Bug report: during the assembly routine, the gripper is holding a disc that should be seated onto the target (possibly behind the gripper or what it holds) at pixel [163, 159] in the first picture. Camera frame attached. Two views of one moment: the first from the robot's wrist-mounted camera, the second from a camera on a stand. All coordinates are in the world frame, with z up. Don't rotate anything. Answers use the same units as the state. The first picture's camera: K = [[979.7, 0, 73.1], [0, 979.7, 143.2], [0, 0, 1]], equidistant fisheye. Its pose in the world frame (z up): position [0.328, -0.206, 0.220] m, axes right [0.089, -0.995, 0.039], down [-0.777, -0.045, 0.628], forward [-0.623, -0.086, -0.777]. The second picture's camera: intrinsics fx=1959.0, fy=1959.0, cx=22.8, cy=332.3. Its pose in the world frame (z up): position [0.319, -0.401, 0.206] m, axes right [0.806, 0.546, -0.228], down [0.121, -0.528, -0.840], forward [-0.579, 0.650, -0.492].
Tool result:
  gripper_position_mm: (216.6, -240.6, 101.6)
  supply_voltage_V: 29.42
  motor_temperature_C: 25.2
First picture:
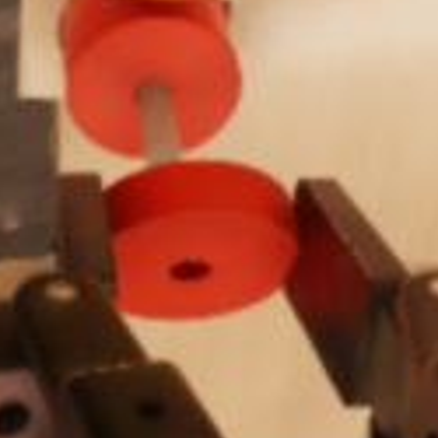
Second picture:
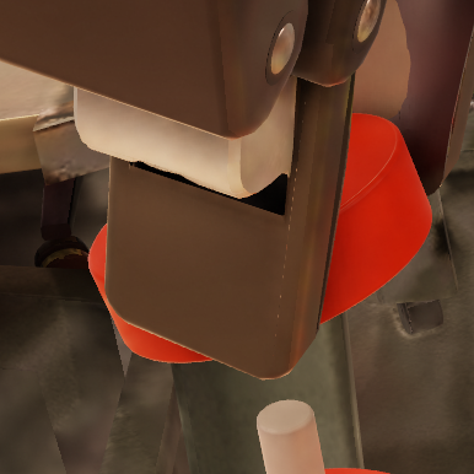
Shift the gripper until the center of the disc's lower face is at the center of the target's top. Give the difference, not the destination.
(-3.4, 1.4, -20.6)
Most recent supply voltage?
29.42 V
